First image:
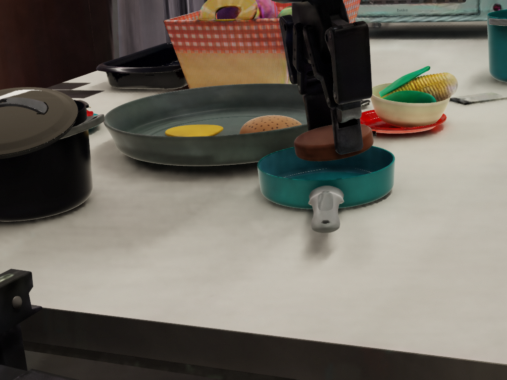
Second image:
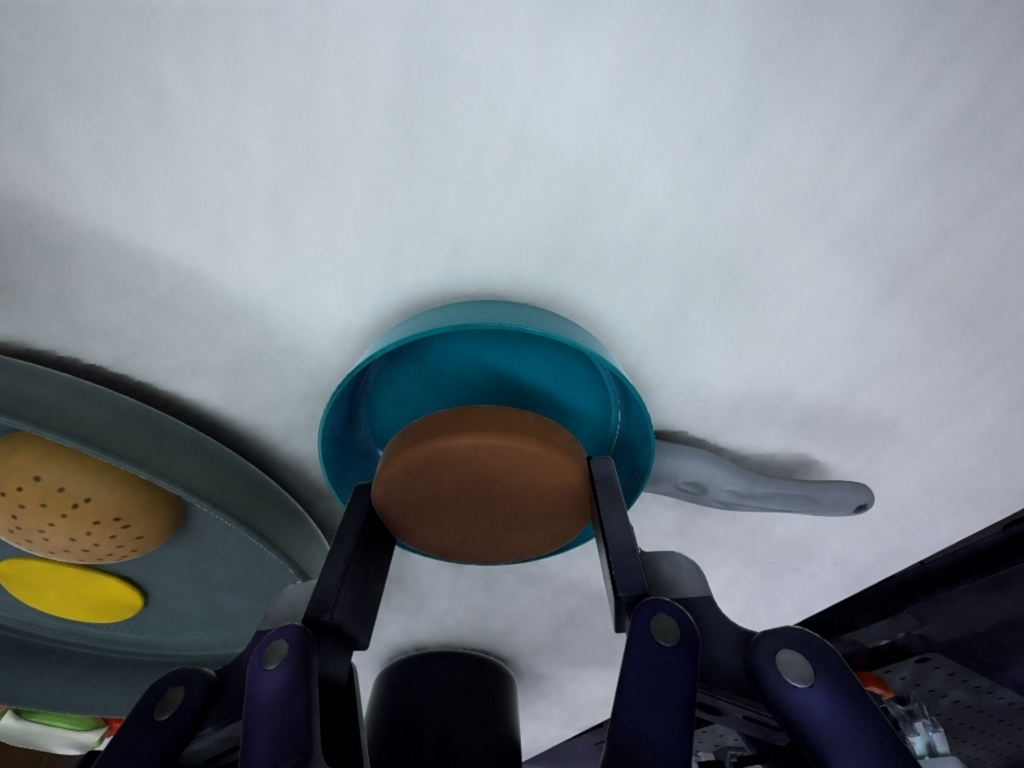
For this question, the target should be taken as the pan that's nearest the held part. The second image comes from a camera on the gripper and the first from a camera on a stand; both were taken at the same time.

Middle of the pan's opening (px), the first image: (325, 160)
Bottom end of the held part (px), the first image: (334, 149)
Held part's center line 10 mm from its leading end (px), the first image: (332, 138)
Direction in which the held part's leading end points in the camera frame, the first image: [0.17, 0.94, 0.30]
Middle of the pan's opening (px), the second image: (489, 474)
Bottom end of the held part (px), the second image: (486, 476)
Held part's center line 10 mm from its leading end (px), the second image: (485, 505)
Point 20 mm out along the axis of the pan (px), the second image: (487, 524)
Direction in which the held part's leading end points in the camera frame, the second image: [-0.03, -0.64, 0.77]
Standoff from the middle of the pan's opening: 8 mm
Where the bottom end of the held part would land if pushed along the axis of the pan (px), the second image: (487, 457)
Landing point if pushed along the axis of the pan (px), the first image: (335, 159)

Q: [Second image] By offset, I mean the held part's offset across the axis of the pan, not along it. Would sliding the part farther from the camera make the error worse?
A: No

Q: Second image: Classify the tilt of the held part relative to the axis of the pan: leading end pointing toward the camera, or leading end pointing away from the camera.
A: Toward

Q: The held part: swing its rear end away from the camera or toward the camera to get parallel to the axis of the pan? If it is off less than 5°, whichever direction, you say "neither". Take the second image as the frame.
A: Toward
